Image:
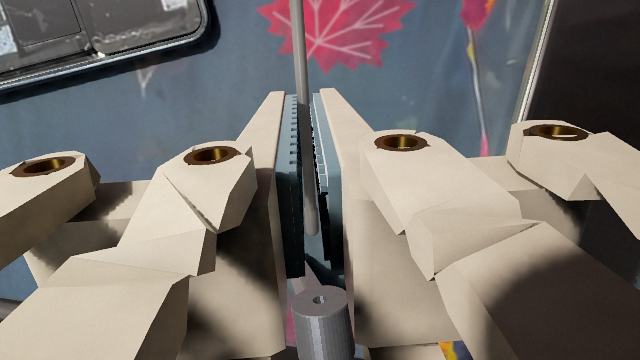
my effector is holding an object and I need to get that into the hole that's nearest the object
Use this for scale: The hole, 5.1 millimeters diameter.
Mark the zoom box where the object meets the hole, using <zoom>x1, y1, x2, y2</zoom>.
<zoom>190, 160, 390, 360</zoom>
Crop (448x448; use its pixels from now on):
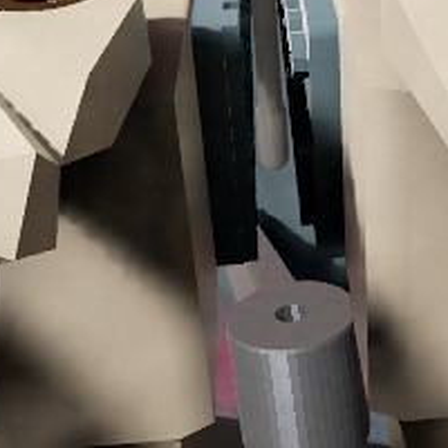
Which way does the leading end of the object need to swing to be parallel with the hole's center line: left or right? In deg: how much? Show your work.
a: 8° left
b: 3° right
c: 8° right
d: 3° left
Leading end at [275, 163]
20 mm back along its center line: [266, 39]
If it were straight, that would be at [257, 27]
The difference has a component of 7.3 px right
At about 7.33 px/mm, that's 7.3 / 7.33 = 1.0 mm
Its rear end leans asin(1.0 / 20) = 3° that way, so its leading end points left
Answer: b
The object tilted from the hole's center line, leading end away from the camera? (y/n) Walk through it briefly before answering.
If it were straight, the object would be seen about 71° from end-on
It's seen about 55° from end-on
Its rear end leans 71 - 55 = 16° toward the camera, so its leading end points away from the camera
Answer: yes
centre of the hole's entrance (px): [291, 313]
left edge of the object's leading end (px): [259, 164]
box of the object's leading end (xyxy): [260, 154, 289, 172]
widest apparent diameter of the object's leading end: 30 px
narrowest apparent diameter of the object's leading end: 17 px
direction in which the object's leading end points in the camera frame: [0.05, 0.89, 0.45]
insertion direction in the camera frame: [0.12, 0.97, 0.20]
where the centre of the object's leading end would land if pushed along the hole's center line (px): [295, 312]
